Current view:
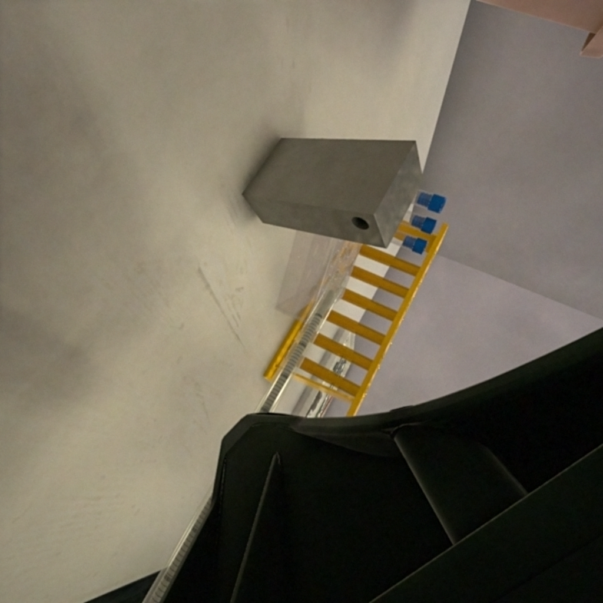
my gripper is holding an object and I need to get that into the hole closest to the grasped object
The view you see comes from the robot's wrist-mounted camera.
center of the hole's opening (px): (360, 223)
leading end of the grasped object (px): (341, 276)
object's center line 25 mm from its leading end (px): (311, 328)
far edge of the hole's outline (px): (357, 227)
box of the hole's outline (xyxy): [351, 216, 369, 229]
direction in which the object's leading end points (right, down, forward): [0.48, -0.79, 0.38]
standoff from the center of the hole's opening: 28 mm
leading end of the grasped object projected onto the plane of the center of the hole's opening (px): (372, 220)
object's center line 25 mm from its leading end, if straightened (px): (310, 330)
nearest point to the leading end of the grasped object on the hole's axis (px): (329, 276)
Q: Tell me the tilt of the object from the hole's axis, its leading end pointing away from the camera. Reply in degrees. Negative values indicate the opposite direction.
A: 7
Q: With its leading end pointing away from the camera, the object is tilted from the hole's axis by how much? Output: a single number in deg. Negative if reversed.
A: 7
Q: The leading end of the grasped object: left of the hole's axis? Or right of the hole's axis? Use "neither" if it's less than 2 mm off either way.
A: right
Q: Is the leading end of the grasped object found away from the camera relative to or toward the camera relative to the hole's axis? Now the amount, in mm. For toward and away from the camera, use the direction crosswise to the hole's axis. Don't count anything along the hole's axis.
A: 7 mm toward
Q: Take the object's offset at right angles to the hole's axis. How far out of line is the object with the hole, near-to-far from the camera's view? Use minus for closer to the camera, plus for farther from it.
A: -7 mm
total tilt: 7°
